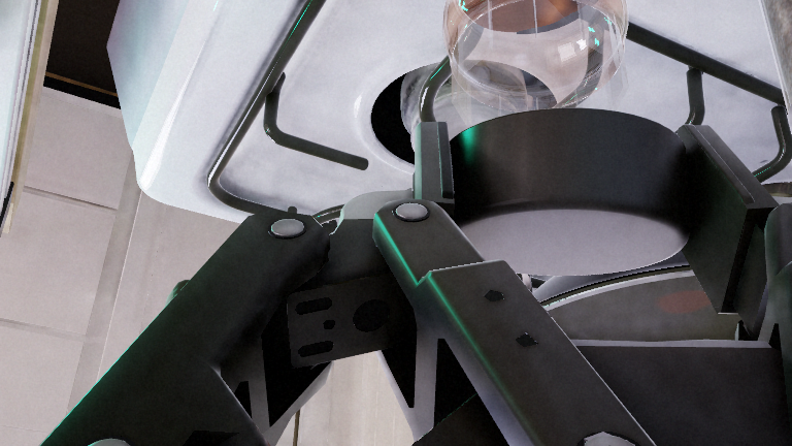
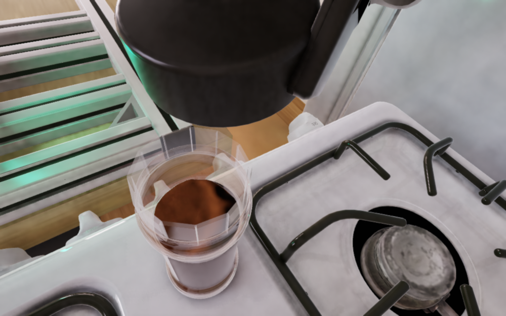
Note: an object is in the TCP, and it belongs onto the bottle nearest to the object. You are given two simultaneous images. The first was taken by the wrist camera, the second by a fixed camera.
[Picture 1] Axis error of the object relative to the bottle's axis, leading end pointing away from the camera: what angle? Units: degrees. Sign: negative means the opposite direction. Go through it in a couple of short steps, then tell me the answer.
Leading end at (560, 160)
10 mm back along its center line: (560, 205)
If it were straight, that would be at (563, 201)
The difference has a component of 4.7 px farther from the camera
At about 2.49 px/mm, that's 4.7 / 2.49 = 1.9 mm
Its tail end leans asin(1.9 / 10) = 11° that way, so its leading end points closer to the camera
Answer: -11
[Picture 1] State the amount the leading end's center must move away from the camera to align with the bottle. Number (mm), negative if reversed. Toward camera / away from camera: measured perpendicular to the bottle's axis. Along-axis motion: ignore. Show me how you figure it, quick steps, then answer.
Picture 1: leading end at (560, 160), bottle at (538, 94)
Picture 2: leading end at (225, 60), bottle at (192, 170)
Let g be the gap along the axis, d the offset away from picture 1's camera, and s the offset to the right in picture 1
s ≈ 3.7 mm
In picture 1 it looks 14.0 mm out along the axis: 0.79 g + 0.62 d - 0.01 s = 14.0
In picture 2 it looks 32.0 mm out along the axis: 0.57 g - 0.71 d - 0.42 s = 32.0
Solving: g = 33.7 mm, d = -20.2 mm
Answer: 20.2
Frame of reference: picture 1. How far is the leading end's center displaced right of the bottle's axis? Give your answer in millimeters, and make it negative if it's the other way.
3.7
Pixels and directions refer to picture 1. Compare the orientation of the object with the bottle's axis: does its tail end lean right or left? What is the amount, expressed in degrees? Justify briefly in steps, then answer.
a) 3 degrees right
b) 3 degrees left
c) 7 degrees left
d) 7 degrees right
Leading end at (560, 160)
10 mm back along its center line: (560, 205)
If it were straight, that would be at (563, 201)
The difference has a component of 3.1 px left
At about 4.99 px/mm, that's 3.1 / 4.99 = 0.6 mm
Its tail end leans asin(0.6 / 10) = 3° that way, so its leading end points right
Answer: b
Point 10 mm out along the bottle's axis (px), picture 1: (540, 126)
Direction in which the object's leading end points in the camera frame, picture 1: [0.05, -0.95, 0.31]
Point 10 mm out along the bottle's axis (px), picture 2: (190, 153)
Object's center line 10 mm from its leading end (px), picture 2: (222, 30)
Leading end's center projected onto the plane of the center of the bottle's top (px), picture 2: (222, 135)
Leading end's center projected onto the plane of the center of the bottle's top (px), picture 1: (549, 37)
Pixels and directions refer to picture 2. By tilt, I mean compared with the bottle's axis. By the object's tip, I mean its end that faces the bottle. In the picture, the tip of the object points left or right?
right
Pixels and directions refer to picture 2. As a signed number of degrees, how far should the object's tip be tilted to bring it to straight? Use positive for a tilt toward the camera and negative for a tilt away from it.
+8°
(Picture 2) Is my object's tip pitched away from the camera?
Yes.
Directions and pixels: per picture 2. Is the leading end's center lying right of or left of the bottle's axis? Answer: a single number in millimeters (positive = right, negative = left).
11.8
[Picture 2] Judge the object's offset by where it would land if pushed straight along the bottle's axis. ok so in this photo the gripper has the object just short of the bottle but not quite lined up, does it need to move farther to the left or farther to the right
farther to the left
